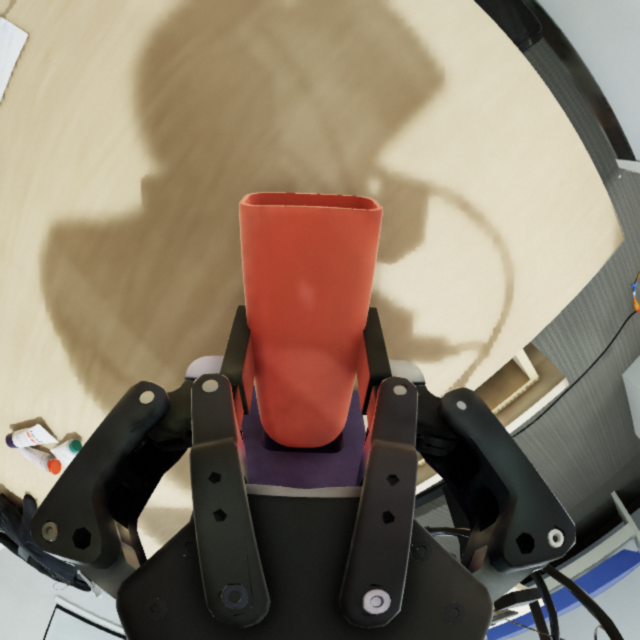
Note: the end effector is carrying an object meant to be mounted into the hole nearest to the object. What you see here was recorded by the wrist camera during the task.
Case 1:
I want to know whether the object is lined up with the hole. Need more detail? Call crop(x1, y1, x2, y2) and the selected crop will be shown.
crop(140, 130, 520, 510)
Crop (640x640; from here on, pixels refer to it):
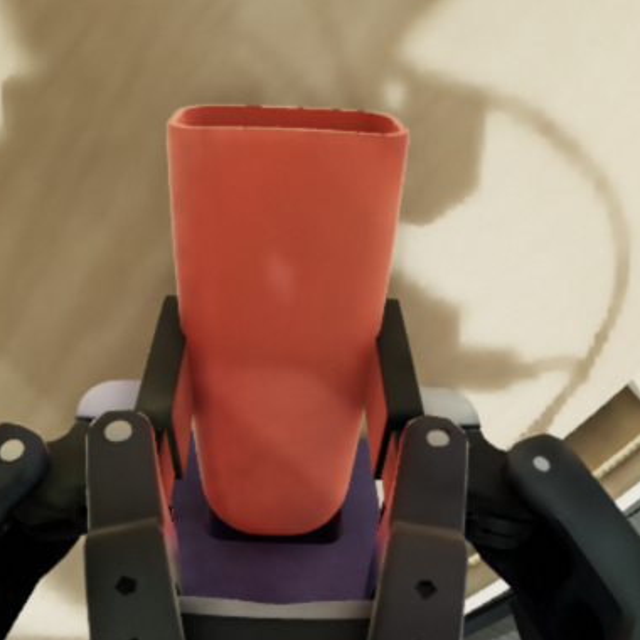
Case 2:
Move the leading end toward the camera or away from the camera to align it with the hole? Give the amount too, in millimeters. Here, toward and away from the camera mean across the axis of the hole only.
Away, 0.1 mm
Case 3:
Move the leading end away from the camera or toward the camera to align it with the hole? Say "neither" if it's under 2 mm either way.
neither
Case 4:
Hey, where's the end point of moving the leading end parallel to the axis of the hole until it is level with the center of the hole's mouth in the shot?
[274, 518]
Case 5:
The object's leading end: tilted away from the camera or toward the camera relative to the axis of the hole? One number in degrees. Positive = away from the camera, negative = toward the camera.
8
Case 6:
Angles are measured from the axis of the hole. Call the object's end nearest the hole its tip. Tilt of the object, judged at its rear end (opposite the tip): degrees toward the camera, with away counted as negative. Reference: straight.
8°
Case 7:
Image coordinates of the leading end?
[274, 515]
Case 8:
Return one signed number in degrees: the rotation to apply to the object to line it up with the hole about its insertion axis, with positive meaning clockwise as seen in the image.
2
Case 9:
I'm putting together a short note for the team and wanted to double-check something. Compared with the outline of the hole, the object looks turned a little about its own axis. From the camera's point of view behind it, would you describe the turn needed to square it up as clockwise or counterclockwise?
Clockwise
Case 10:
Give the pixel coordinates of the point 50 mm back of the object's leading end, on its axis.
[278, 391]
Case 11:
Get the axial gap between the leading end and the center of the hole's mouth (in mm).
1.6 mm
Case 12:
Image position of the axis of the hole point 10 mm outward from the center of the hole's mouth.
[274, 495]
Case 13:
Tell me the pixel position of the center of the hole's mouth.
[273, 518]
